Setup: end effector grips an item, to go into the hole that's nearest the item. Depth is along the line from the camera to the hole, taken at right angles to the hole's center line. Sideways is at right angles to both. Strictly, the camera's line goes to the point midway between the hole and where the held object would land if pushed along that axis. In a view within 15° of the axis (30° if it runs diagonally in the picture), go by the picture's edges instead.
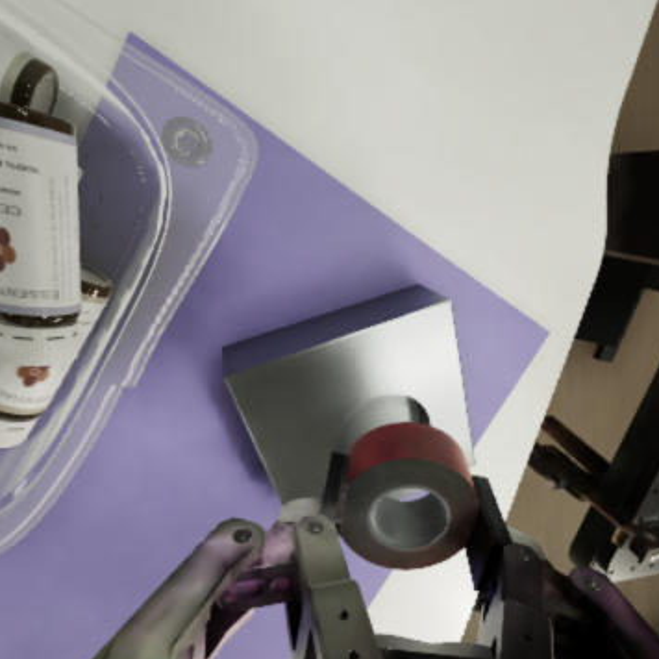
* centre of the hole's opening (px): [384, 439]
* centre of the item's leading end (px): [405, 475]
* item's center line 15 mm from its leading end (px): [406, 500]
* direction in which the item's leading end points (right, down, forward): [-0.04, -0.40, 0.92]
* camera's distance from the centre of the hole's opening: 21.7 cm
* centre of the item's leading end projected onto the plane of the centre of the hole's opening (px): [371, 424]
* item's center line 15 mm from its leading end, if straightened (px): [420, 498]
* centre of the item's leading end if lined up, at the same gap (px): [419, 492]
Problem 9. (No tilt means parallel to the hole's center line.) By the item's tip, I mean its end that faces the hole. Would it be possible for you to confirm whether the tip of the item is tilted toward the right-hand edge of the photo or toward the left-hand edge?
It is tilted toward the right-hand edge.
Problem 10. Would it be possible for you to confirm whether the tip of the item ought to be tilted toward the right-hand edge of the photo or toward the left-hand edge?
It ought to be tilted toward the left-hand edge.
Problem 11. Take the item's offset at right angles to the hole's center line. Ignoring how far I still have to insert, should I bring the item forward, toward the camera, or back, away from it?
I should bring it back.
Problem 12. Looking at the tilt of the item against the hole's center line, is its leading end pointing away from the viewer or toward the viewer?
away
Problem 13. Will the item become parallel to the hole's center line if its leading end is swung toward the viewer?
yes
